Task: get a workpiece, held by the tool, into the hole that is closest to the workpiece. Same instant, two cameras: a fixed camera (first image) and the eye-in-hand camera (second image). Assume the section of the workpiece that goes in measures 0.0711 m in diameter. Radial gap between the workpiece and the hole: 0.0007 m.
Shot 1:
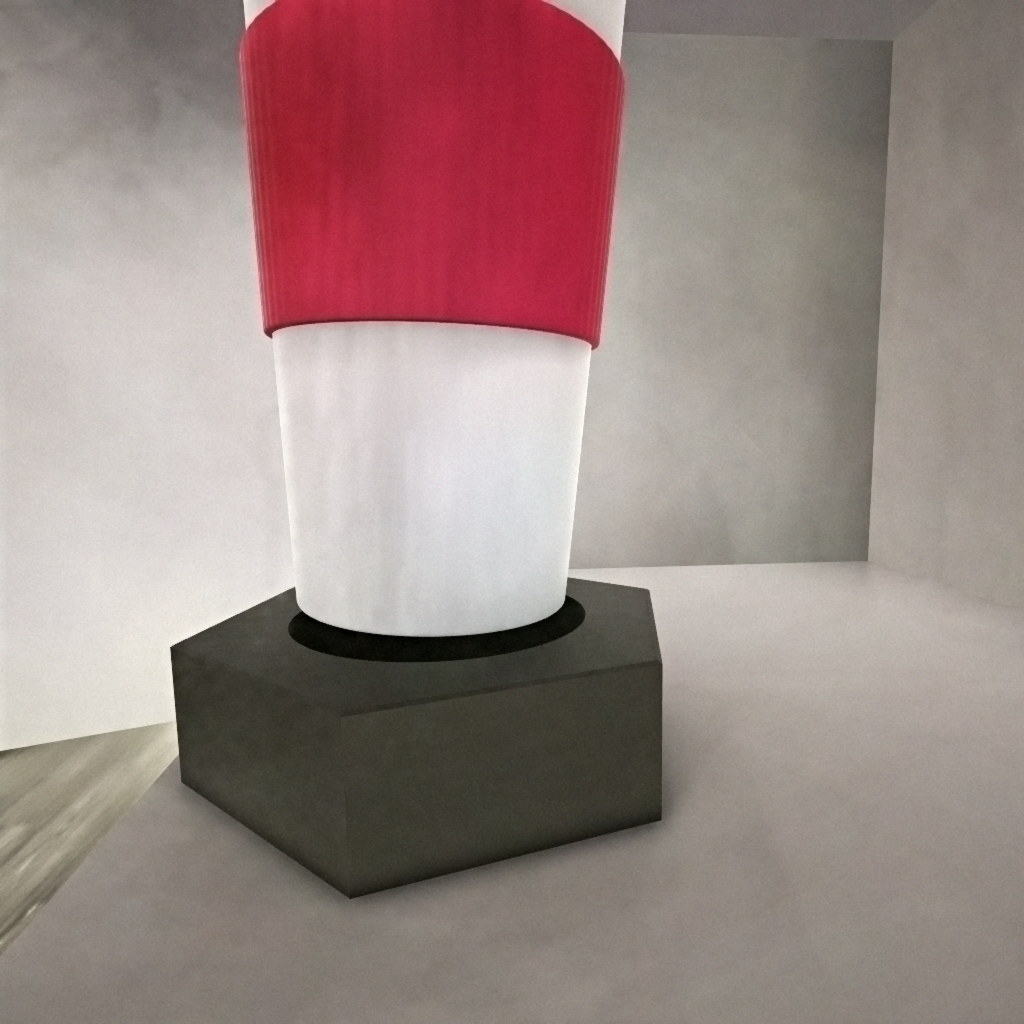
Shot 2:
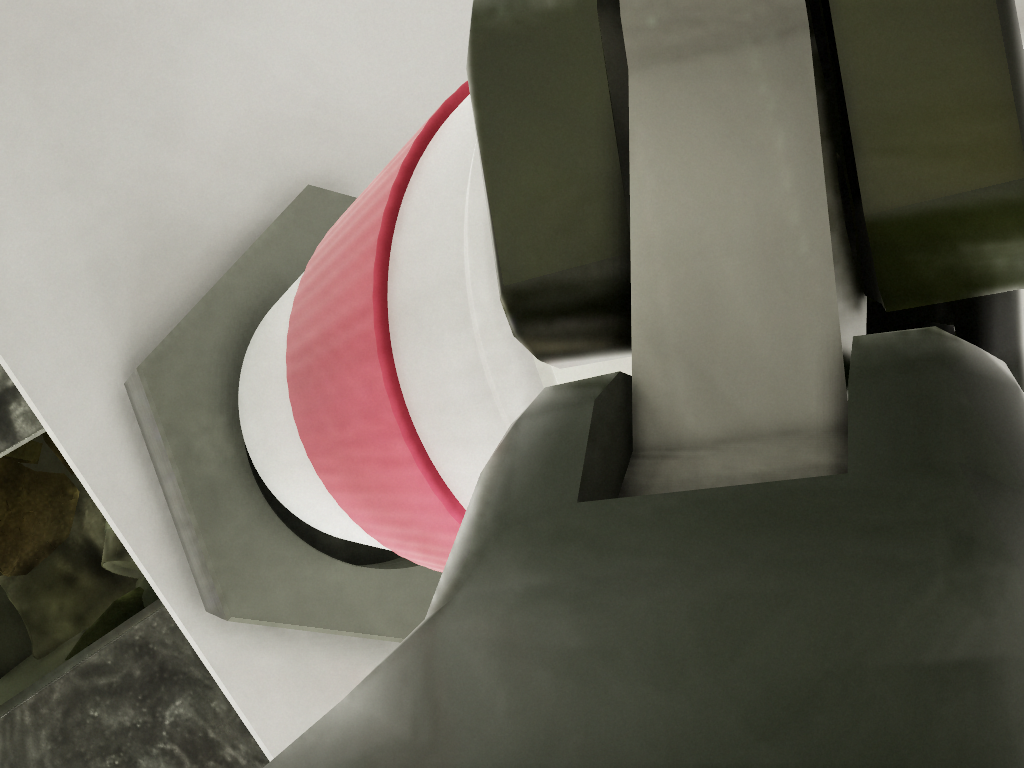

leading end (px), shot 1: [434, 596]
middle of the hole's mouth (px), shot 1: [440, 612]
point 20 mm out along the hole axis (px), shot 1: [437, 533]
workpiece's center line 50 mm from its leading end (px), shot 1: [435, 400]
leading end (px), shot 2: [377, 402]
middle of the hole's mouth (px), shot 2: [392, 419]
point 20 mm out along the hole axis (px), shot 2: [418, 412]
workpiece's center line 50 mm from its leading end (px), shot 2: [460, 376]
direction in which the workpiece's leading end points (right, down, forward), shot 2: [-0.44, 0.12, 0.89]
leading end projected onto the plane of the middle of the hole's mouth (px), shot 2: [374, 403]
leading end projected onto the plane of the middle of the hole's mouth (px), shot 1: [434, 607]

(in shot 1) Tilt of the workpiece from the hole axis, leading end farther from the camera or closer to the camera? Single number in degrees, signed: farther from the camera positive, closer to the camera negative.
1

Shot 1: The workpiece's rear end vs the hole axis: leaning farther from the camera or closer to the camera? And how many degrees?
closer, 1°

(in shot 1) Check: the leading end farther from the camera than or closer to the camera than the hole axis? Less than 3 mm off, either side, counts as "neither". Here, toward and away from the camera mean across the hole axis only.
farther

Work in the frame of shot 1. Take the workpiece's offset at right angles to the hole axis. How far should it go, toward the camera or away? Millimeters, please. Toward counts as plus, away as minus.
+5.7 mm

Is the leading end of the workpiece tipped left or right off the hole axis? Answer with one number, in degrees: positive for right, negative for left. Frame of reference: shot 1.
-2

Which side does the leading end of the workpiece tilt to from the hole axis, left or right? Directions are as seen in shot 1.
left

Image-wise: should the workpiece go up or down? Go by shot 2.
Down
